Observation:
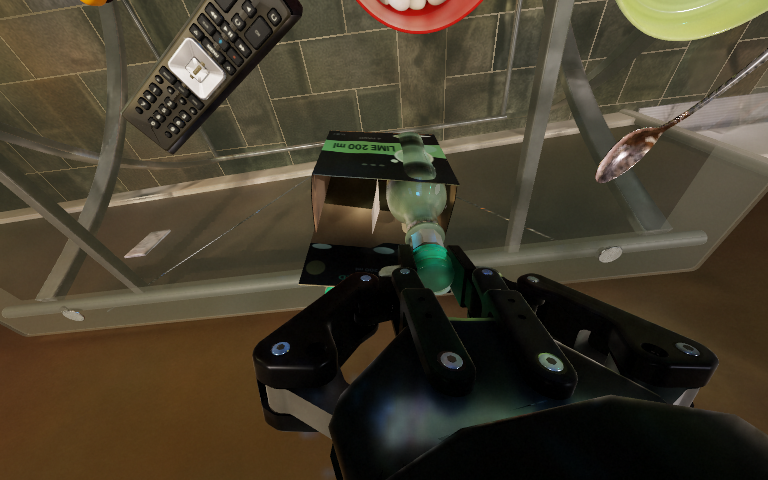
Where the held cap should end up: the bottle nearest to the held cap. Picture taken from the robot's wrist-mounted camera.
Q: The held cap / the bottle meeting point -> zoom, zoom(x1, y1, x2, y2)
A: zoom(380, 210, 480, 310)
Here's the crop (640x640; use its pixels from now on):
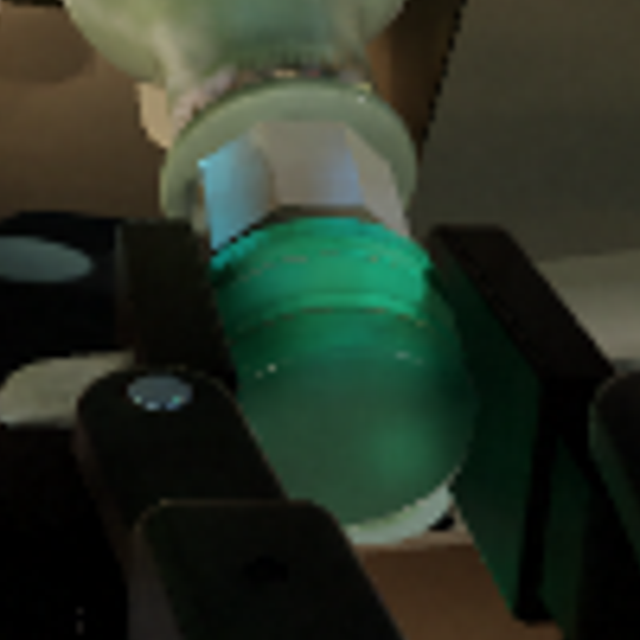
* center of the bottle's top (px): (308, 281)
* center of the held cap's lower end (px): (311, 315)
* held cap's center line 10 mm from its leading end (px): (326, 392)
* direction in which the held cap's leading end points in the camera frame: [-0.01, -0.65, 0.76]
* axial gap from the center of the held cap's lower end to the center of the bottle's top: 3.0 mm
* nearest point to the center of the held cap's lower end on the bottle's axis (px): (313, 302)
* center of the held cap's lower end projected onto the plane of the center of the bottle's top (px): (307, 294)
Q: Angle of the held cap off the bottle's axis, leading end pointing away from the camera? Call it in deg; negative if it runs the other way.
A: -0.5
